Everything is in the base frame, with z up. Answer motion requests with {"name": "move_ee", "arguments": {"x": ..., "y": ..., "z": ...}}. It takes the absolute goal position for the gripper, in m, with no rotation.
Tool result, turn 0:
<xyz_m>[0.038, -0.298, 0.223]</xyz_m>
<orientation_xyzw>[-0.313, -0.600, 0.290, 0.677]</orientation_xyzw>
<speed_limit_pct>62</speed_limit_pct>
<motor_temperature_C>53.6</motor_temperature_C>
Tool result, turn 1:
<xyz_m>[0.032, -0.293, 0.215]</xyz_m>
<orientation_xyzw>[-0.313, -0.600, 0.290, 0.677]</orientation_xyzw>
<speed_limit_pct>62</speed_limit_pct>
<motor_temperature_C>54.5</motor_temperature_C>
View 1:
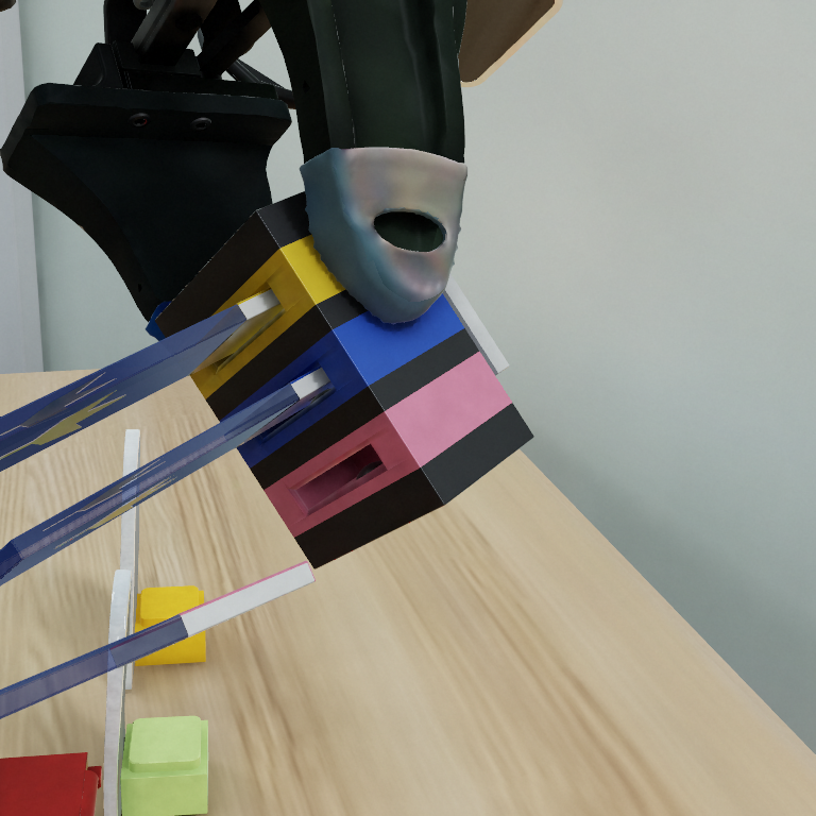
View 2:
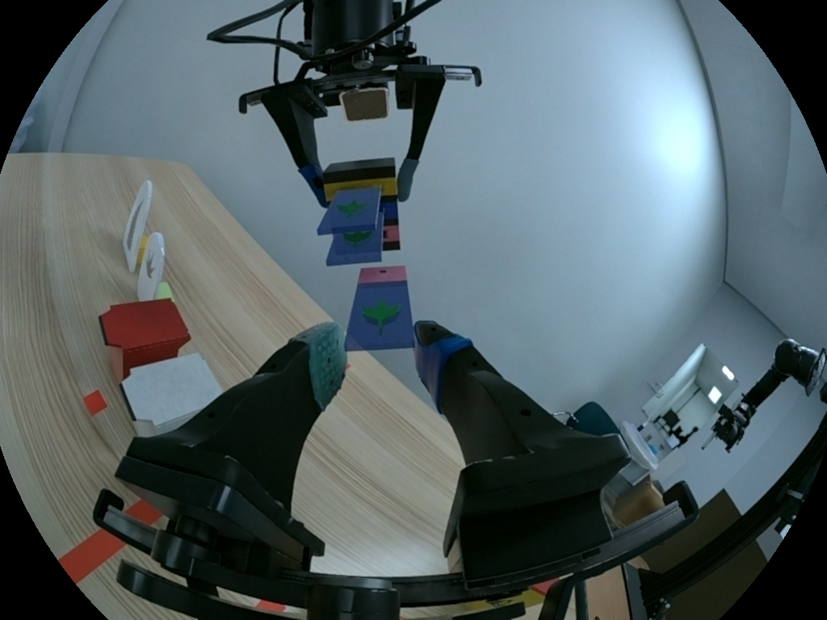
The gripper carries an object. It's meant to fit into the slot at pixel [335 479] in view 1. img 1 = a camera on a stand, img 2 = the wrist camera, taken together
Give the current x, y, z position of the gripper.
[0.032, -0.293, 0.215]
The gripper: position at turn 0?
[0.038, -0.298, 0.223]
